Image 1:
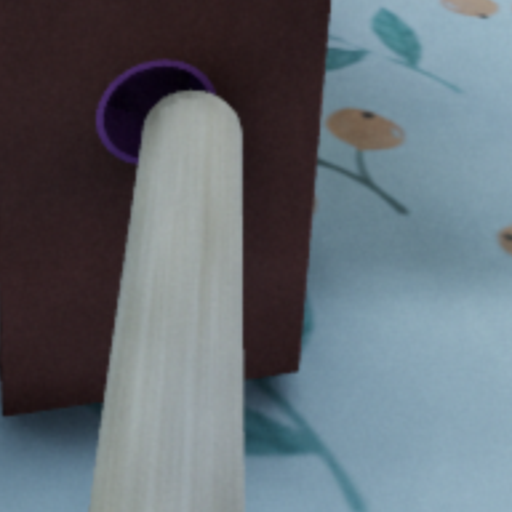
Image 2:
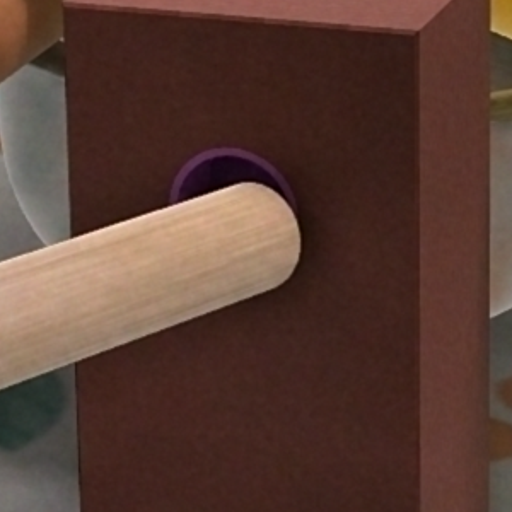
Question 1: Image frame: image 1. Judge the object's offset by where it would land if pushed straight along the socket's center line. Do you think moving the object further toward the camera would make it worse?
No

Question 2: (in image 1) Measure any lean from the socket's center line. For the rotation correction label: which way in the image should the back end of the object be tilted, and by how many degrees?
Right, 11°

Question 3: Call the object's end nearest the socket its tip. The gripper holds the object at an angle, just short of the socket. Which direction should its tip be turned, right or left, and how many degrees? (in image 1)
Left, 11 degrees

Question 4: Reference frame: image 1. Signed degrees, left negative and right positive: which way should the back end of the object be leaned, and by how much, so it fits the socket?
+11°

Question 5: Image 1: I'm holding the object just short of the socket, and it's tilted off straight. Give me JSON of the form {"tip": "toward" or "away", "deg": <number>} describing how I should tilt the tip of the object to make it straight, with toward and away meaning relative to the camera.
{"tip": "toward", "deg": 10}

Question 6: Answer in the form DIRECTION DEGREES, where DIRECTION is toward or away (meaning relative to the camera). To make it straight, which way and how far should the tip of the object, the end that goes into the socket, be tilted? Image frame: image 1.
toward 10

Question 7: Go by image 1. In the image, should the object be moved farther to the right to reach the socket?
No
